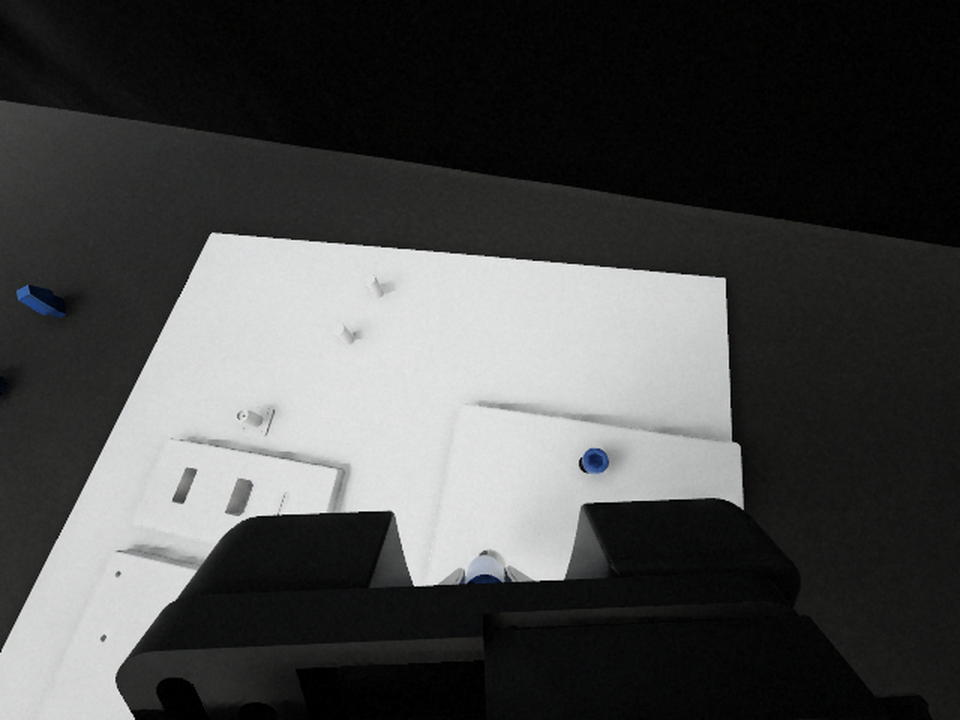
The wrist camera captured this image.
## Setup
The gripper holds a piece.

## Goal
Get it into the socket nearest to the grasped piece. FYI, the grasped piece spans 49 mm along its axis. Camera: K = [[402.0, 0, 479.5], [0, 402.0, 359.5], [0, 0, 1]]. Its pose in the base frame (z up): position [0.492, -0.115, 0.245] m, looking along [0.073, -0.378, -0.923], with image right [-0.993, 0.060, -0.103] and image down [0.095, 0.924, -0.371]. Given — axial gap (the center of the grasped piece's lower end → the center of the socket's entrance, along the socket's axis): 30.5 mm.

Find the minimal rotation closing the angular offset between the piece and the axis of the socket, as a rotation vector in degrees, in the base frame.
[3, 5, 0]
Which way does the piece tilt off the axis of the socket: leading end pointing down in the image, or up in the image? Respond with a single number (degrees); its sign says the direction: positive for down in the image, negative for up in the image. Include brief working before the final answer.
Leading end at (485, 575)
10 mm back along its center line: (485, 579)
If it were straight, that would be at (482, 578)
The difference has a component of 1.2 px down in the image
At about 2.78 px/mm, that's 1.2 / 2.78 = 0.4 mm
Its back end leans asin(0.4 / 10) = 2° that way, so its leading end points up in the image
=> -2
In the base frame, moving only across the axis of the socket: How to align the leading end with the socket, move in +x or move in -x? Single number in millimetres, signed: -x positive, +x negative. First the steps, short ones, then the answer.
Move right ≈ -0.5 mm, along [-1.00, 0.06, 0.00]
Move down in the image ≈ 0.1 mm, along [0.06, 1.00, 0.00]
x: -0.5 × -1.0 + 0.1 × 0.06 = 0.5 mm
=> -0.5
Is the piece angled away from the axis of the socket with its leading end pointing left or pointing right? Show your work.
Leading end at (485, 575)
10 mm back along its center line: (485, 579)
If it were straight, that would be at (482, 578)
The difference has a component of 2.4 px right
At about 2.44 px/mm, that's 2.4 / 2.44 = 1.0 mm
Its back end leans asin(1.0 / 10) = 6° that way, so its leading end points left
=> left
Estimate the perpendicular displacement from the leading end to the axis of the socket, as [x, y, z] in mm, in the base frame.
[0.5, 0.1, 0.0]
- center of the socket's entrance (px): (489, 568)
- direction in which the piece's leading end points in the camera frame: [0.01, 0.33, 0.94]
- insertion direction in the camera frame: [0.10, 0.37, 0.92]
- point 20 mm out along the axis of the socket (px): (486, 572)
